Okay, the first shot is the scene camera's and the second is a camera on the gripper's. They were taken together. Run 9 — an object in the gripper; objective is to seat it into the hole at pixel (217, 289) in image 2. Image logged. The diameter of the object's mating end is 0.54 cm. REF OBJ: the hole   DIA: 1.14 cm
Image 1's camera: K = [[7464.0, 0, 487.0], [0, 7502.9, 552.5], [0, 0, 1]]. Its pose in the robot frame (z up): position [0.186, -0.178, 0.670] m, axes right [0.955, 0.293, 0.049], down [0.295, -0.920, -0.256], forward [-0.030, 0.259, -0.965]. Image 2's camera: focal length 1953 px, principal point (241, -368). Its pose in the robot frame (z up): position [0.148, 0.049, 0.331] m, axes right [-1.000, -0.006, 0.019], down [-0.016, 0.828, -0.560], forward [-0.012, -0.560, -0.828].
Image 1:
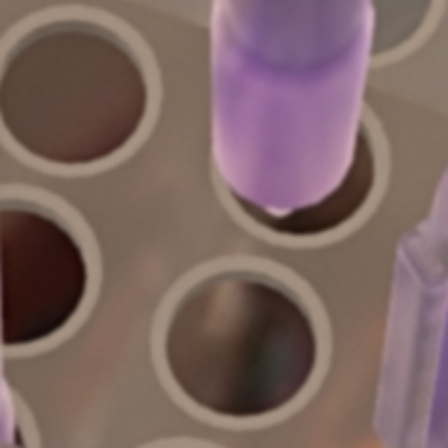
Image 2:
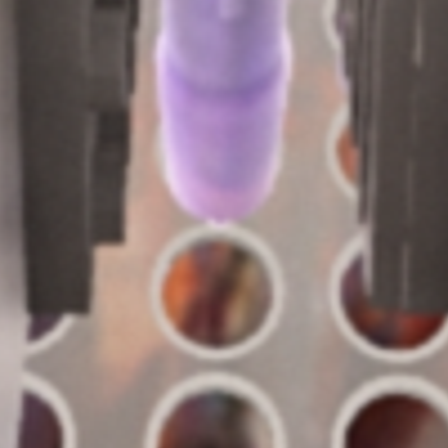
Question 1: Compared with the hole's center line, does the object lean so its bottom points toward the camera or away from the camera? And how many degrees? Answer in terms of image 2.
0 degrees
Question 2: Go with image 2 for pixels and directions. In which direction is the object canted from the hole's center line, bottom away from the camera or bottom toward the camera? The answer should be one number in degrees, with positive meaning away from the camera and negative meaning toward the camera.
0
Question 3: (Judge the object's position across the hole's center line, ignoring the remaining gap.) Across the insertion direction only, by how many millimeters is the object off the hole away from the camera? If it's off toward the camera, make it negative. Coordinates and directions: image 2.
+5.5 mm
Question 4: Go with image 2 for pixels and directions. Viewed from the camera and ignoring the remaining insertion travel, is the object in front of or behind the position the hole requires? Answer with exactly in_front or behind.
behind
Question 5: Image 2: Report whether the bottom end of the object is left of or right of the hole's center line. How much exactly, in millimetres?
right, 0.1 mm
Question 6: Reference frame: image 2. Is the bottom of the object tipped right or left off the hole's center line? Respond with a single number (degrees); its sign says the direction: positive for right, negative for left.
0
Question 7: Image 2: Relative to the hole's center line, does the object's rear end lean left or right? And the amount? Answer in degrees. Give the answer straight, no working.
0 degrees
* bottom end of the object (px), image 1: (278, 207)
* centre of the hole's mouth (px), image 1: (300, 161)
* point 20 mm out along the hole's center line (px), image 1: (307, 78)
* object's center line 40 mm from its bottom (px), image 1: (291, 38)
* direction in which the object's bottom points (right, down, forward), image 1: [-0.05, 0.25, 0.97]
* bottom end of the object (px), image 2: (219, 221)
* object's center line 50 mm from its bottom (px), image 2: (224, 25)
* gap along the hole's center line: 4.9 mm
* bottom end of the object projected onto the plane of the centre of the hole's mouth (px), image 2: (219, 236)
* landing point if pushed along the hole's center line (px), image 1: (277, 226)
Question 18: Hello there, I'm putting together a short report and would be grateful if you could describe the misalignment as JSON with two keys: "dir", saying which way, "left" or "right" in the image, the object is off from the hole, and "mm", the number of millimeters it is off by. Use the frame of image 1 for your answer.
{"dir": "left", "mm": 1.4}
